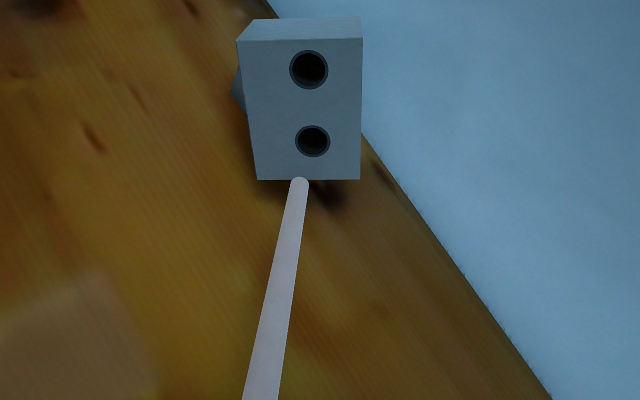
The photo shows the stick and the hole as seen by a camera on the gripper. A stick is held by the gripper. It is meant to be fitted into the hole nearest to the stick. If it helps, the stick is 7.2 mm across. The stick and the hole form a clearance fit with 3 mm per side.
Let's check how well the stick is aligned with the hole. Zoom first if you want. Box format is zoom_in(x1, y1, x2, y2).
zoom_in(250, 100, 390, 240)
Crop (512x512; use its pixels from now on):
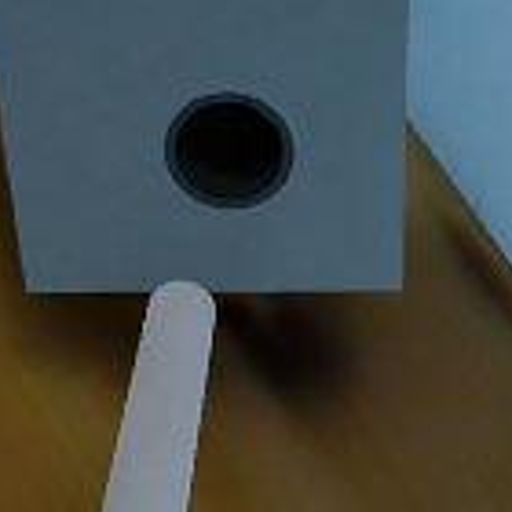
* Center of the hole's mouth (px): (229,152)
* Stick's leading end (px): (182,308)
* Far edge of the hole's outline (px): (221,199)
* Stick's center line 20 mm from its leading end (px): (163,411)
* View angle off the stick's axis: 30°
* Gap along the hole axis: 27.4 mm
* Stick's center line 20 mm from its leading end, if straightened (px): (162,421)
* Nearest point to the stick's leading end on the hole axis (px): (211,271)
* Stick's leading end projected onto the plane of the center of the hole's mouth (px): (203,186)
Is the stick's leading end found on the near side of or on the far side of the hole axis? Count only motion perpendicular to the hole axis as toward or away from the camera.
Far side
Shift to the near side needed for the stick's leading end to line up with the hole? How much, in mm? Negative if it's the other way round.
5.1
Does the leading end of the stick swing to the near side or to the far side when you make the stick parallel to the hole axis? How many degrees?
Near side, 4°
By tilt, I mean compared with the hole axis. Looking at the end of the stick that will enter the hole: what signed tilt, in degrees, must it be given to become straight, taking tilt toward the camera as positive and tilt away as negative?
4°
